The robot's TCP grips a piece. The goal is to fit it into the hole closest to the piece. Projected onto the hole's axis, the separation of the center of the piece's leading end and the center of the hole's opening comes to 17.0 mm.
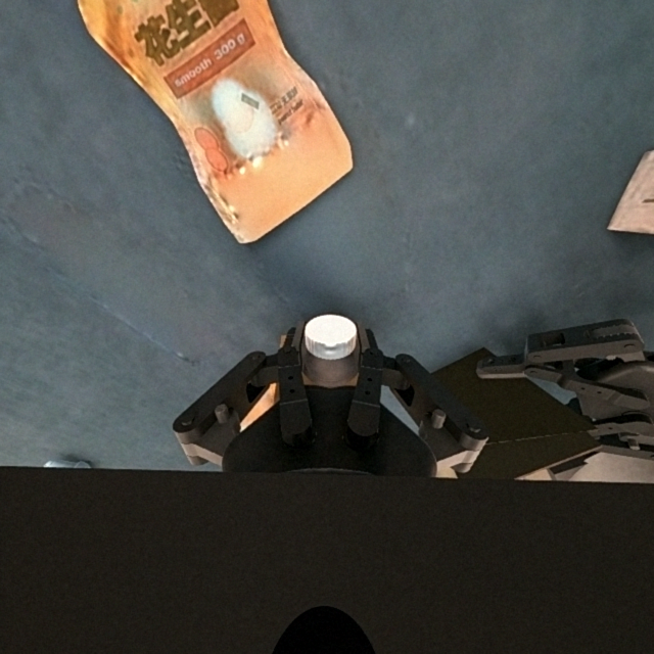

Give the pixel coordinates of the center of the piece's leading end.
(330, 342)
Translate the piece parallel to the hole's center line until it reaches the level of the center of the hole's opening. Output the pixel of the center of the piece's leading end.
(330, 356)
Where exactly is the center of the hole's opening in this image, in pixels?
(330, 359)
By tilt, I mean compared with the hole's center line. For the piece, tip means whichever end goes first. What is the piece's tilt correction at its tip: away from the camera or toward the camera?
The tip needs 8° away from the camera.
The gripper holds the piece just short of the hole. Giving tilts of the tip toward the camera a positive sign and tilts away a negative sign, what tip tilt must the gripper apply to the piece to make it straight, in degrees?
-8°
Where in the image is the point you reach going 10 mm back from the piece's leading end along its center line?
(330, 332)
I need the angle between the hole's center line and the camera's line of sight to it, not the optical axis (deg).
39
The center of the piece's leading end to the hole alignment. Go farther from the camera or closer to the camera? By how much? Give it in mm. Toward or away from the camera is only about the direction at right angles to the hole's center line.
3 mm closer
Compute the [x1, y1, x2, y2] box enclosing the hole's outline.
[305, 340, 356, 381]
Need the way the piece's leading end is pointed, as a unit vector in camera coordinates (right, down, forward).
[0.00, 0.82, 0.57]
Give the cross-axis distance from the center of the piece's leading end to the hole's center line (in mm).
3
